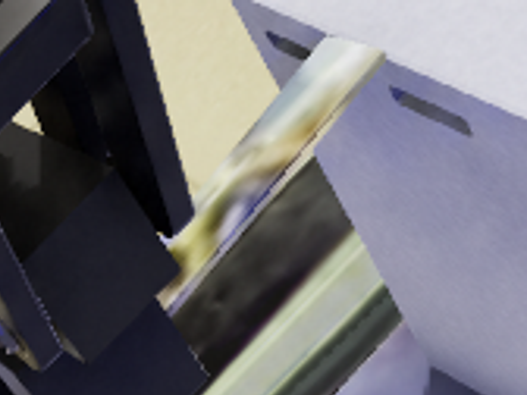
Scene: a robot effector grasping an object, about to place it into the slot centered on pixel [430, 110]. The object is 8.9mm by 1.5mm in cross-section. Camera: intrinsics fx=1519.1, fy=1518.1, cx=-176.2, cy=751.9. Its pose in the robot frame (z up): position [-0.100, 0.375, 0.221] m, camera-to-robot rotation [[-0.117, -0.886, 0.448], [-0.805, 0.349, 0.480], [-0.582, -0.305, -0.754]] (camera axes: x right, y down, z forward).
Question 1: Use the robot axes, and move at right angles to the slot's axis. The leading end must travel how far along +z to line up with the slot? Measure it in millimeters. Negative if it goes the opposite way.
-9

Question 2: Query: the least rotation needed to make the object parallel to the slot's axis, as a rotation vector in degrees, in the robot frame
[0, 0, -1]

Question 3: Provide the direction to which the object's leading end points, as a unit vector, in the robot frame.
[0.51, -0.86, 0.00]

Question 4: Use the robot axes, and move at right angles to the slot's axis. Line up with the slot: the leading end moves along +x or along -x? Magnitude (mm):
-x, 4 mm

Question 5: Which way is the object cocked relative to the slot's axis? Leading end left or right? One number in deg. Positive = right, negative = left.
-1

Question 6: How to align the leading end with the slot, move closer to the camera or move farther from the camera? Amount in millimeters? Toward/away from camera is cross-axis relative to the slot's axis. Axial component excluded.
farther, 4 mm

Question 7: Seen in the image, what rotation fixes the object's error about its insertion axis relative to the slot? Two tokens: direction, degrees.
clockwise 12

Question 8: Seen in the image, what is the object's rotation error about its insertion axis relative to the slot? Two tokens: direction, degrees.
anticlockwise 12

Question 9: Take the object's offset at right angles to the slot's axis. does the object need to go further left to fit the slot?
no

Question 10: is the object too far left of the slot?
yes

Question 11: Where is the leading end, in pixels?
(358, 45)

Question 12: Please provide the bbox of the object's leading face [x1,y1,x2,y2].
[327, 34, 389, 56]

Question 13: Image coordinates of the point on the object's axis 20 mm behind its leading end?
(222, 208)

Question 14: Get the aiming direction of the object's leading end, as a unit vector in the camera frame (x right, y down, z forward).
[0.63, -0.75, -0.19]

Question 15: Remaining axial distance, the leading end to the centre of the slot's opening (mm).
1 mm

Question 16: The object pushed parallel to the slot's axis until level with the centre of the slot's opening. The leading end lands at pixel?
(365, 36)
